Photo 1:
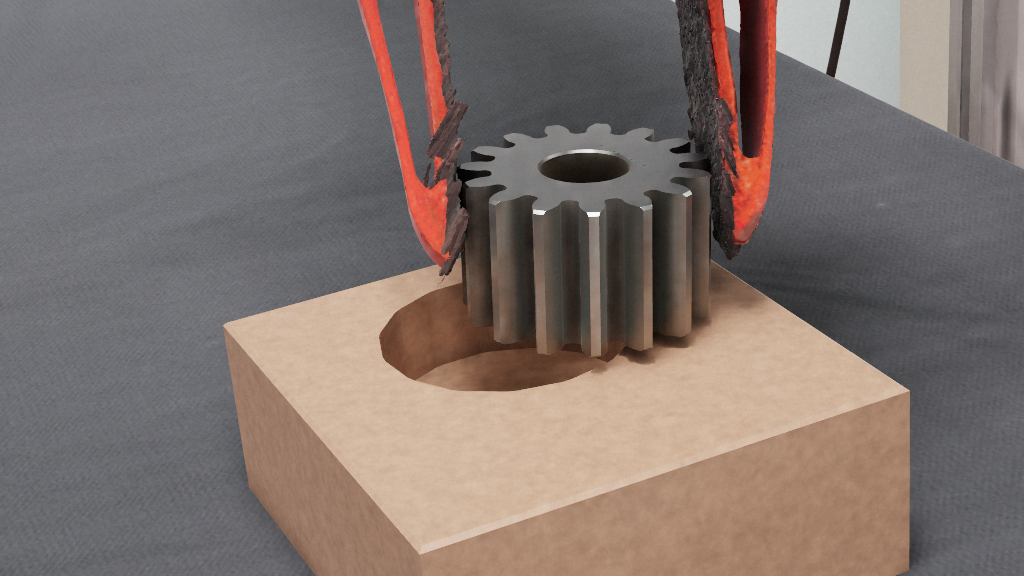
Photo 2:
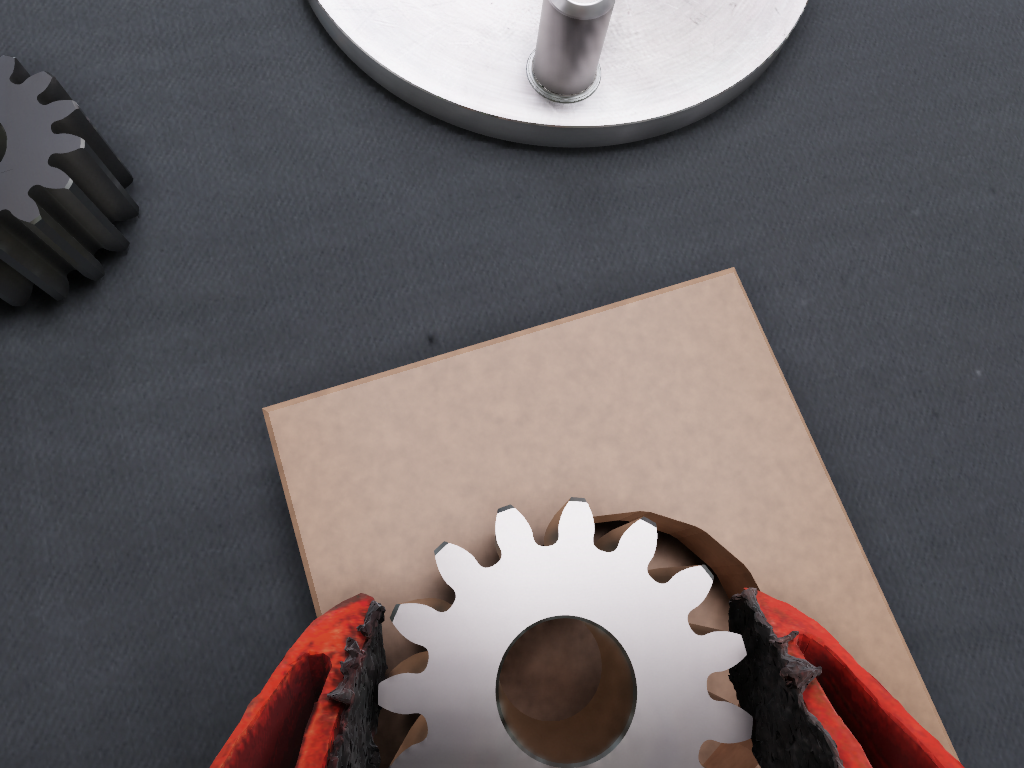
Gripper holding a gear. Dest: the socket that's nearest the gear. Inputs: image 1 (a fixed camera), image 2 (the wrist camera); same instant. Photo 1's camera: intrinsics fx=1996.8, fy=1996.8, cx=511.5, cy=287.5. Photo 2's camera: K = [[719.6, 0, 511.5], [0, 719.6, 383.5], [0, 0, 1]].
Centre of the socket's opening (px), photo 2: (640, 660)
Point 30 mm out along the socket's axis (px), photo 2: (708, 684)
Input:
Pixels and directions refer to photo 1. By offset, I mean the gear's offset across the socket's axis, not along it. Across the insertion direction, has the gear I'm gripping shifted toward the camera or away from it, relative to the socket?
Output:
It has shifted away from the camera.
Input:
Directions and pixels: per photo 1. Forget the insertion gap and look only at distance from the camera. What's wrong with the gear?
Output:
Too far from the camera.
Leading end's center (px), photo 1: (587, 303)
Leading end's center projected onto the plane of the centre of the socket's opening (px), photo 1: (588, 318)
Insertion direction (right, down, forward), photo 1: [0.08, 0.90, 0.43]
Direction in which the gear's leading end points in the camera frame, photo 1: [0.03, 0.91, 0.41]
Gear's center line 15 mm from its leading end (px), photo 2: (558, 677)
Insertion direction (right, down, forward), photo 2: [-0.08, 0.28, 0.96]
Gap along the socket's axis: 2.9 mm
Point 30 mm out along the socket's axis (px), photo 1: (492, 168)
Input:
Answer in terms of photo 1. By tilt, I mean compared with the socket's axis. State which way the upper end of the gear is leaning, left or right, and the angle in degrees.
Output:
Right, 3 degrees
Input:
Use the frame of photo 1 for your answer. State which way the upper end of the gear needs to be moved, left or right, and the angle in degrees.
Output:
Left, 3 degrees
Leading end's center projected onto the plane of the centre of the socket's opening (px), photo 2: (546, 662)
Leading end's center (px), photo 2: (549, 664)
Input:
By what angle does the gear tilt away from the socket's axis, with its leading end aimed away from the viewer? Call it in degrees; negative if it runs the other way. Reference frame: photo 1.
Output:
-1
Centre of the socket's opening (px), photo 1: (507, 329)
